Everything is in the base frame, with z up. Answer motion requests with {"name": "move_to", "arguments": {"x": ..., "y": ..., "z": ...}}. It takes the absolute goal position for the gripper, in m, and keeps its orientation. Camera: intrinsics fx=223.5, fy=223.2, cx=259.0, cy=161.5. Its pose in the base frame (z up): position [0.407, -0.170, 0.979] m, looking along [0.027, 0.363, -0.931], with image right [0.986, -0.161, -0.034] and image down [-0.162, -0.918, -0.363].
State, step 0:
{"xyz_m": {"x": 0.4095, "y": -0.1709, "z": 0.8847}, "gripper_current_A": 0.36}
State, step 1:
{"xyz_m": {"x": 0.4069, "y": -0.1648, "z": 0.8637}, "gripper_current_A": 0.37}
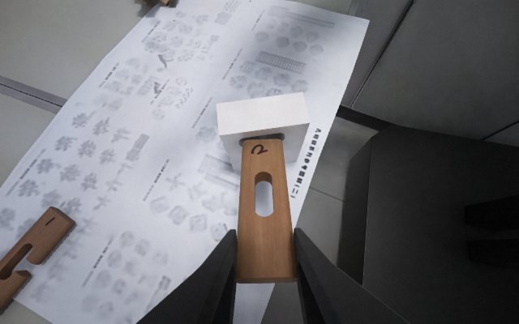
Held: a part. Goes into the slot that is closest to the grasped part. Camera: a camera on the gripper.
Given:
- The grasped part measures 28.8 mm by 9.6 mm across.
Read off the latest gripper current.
0.37 A
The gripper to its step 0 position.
{"name": "move_to", "arguments": {"x": 0.4095, "y": -0.1709, "z": 0.8847}}
